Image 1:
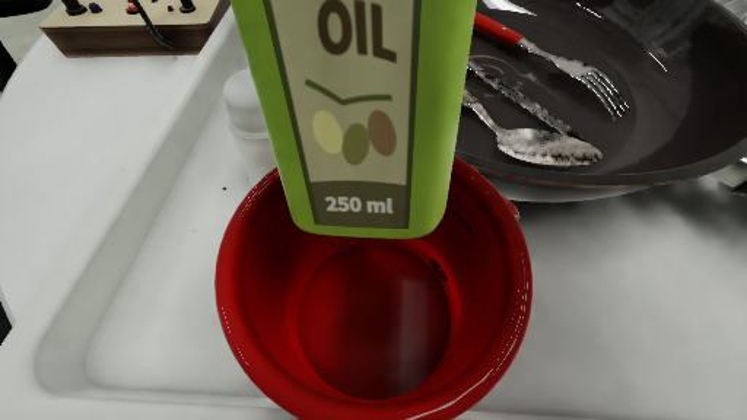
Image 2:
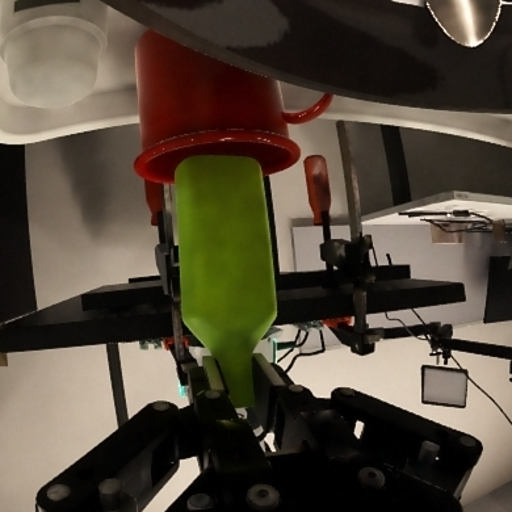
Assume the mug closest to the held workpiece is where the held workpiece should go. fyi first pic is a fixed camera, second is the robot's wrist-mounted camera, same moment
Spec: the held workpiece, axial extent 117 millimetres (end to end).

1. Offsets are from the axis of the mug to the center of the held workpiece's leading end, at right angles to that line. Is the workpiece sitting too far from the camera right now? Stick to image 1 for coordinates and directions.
Yes
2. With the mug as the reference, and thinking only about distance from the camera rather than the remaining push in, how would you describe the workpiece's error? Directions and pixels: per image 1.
Further from the camera than the target
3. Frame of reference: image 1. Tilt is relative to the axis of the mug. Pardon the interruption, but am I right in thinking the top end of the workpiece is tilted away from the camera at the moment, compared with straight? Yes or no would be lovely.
Yes
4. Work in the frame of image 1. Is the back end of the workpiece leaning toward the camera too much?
No
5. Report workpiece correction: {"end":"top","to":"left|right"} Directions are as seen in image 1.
{"end":"top","to":"right"}
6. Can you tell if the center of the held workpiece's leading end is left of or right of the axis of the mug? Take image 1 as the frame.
Left
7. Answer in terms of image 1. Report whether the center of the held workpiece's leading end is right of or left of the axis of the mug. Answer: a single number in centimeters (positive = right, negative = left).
-0.14
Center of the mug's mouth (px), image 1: [373, 243]
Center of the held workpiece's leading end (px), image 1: [368, 202]
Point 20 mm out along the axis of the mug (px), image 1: [373, 205]
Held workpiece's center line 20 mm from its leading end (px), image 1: [364, 142]
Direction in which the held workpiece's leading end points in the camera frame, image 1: [0.04, 0.75, 0.66]
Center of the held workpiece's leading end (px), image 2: [217, 170]
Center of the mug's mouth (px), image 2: [217, 165]
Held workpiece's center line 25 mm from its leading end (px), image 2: [222, 213]
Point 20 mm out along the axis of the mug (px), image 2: [222, 200]
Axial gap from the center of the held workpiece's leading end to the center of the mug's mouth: 0.53 cm
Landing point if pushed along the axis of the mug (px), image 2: [216, 160]
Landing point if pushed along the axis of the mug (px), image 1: [368, 212]
